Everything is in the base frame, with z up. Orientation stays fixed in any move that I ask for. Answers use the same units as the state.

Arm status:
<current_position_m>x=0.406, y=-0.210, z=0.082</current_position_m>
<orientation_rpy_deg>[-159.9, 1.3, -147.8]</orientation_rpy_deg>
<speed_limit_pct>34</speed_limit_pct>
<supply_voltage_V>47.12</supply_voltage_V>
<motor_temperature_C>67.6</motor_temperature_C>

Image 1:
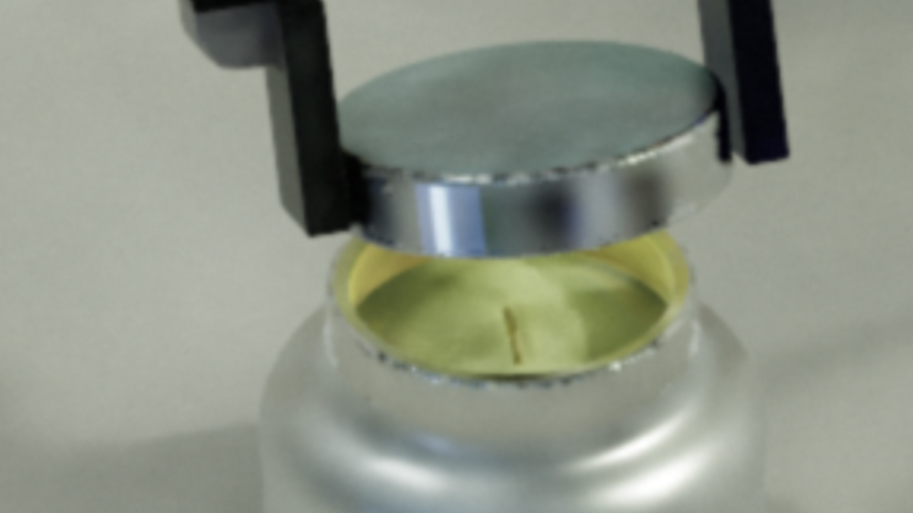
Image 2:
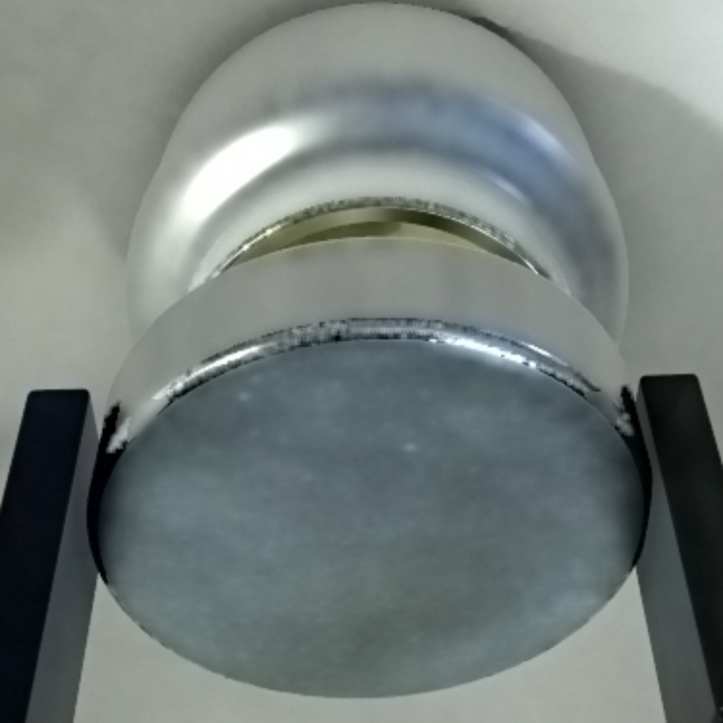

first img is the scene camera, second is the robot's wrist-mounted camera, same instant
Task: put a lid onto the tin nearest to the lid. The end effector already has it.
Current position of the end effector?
x=0.406, y=-0.210, z=0.082

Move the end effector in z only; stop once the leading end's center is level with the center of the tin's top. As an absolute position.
x=0.406, y=-0.210, z=0.059
